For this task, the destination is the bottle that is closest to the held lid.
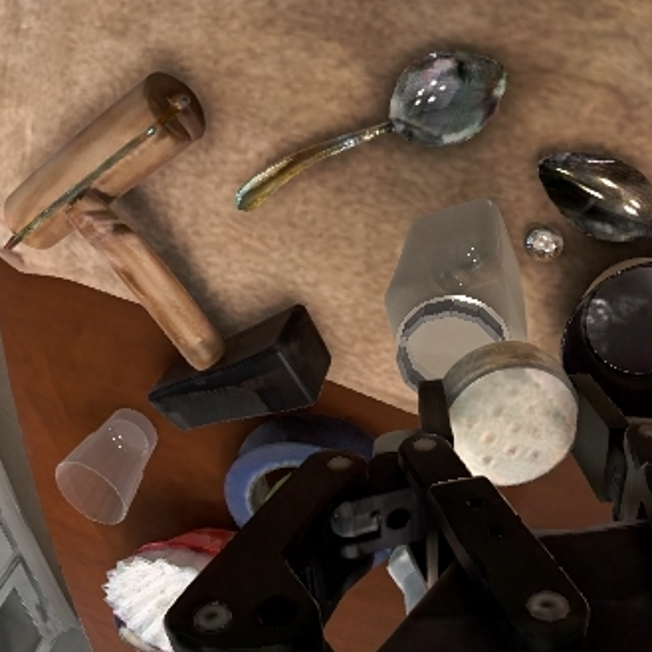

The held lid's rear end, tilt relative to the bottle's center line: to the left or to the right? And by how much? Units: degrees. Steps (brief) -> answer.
Leading end at (502, 401)
10 mm back along its center line: (508, 418)
If it were straight, that would be at (502, 421)
The difference has a component of 6.2 px to the right
At about 3.5 px/mm, that's 6.2 / 3.5 = 1.8 mm
Its rear end leans asin(1.8 / 10) = 10° that way, so its leading end points to the left
So: Right, 10°

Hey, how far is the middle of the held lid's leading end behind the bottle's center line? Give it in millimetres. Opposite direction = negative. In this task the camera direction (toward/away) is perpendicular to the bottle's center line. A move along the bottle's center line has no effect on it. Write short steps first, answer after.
Leading end at (502, 401), bottle at (451, 361)
Gap along the axis ≈ 14.6 mm
Pushed straight on, it lands at (502, 375)
Its miss has a component of 10.4 px away from the viewer
Scale that way ≈ 2.69 px/mm
Offset = 10.4 / 2.69 = 3.9 mm
So: 3.9

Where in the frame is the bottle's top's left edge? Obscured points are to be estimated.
(396, 357)

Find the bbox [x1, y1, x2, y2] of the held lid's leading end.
[434, 339, 568, 456]

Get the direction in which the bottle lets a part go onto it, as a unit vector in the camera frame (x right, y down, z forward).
[0.12, -0.57, 0.82]

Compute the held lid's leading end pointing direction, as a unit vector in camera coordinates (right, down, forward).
[-0.06, -0.50, 0.86]

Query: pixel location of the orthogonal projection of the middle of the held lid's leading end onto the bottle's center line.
(447, 386)
